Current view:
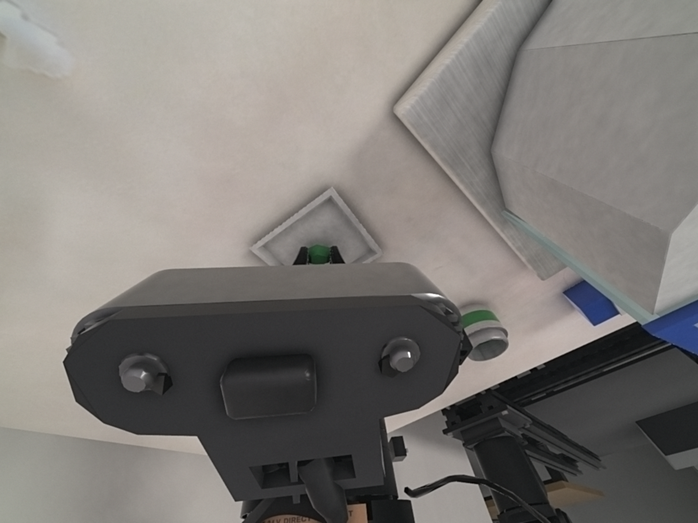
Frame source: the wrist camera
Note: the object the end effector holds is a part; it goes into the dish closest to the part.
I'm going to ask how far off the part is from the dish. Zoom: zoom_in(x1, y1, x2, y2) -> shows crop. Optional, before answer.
zoom_in(220, 140, 430, 350)
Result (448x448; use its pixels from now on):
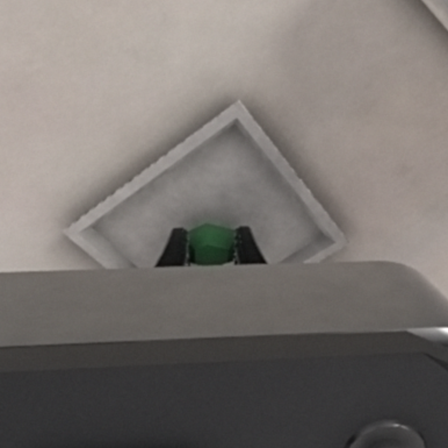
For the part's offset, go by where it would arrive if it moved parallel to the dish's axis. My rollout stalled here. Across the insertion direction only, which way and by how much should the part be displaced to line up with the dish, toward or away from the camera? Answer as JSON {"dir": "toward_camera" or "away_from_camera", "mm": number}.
{"dir": "away_from_camera", "mm": 3}
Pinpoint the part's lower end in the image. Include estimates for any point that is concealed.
(211, 238)
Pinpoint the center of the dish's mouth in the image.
(211, 238)
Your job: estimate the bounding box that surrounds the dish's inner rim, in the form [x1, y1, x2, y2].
[78, 118, 335, 328]
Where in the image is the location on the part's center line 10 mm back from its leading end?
(211, 252)
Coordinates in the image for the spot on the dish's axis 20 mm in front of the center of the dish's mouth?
(210, 269)
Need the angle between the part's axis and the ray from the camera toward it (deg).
30.7°
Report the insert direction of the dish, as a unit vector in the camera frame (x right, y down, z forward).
[-0.09, -0.60, 0.79]
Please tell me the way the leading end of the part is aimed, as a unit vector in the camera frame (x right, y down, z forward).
[-0.09, -0.54, 0.83]
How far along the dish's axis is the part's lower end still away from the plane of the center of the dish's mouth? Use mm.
5 mm
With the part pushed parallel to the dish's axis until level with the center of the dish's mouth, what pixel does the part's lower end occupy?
(211, 231)
